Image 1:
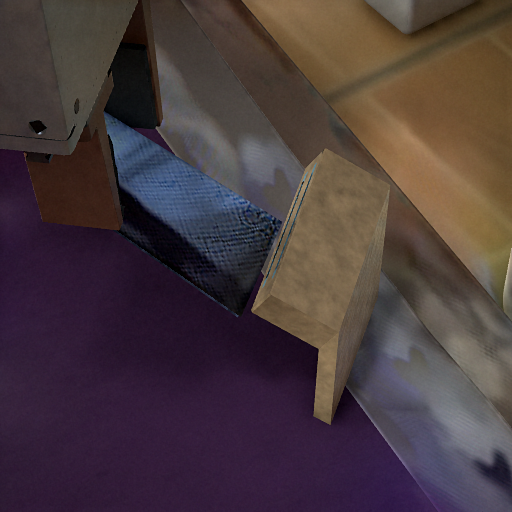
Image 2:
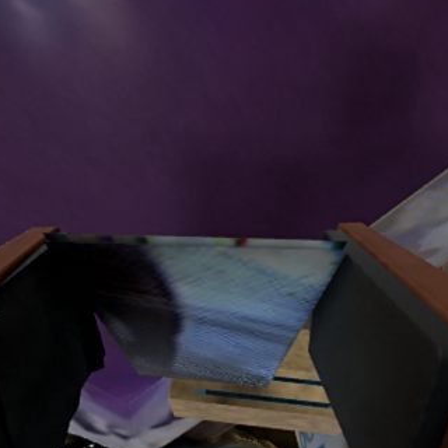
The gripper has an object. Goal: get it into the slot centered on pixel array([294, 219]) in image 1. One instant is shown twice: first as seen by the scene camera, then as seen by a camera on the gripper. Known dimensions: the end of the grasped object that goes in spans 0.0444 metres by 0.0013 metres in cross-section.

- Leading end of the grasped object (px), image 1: (263, 270)
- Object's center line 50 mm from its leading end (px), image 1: (144, 192)
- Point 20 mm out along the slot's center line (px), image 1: (246, 192)
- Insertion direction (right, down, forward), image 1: [0.86, 0.48, 0.20]
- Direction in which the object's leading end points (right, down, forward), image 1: [0.81, 0.53, 0.27]
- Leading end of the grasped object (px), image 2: (204, 380)
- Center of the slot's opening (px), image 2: (269, 399)
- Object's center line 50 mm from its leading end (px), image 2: (201, 332)
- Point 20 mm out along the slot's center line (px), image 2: (278, 381)
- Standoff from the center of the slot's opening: 3.4 mm
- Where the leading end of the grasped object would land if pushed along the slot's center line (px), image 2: (204, 383)
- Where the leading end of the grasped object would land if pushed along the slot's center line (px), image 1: (271, 274)

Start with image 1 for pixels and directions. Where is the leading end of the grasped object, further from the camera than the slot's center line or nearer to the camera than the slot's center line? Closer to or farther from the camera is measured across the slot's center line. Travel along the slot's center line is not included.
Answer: Nearer

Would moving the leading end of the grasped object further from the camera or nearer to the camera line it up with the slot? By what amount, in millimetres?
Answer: Further, 10.9 mm

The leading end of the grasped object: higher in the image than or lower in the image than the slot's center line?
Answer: Lower

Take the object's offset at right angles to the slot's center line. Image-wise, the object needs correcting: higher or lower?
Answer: Higher

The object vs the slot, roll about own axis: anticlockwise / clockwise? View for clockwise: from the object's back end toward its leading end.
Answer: Anticlockwise

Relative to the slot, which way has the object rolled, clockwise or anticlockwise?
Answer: Anticlockwise

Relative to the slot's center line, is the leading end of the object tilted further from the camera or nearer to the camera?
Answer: Further

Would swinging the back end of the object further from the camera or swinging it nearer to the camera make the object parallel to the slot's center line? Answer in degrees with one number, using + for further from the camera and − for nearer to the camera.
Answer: 4

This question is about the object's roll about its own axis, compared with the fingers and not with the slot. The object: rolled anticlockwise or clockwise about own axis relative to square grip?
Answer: Clockwise

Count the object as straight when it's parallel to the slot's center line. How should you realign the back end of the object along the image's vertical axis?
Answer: Tilt it down

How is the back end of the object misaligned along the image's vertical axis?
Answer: Tilted up
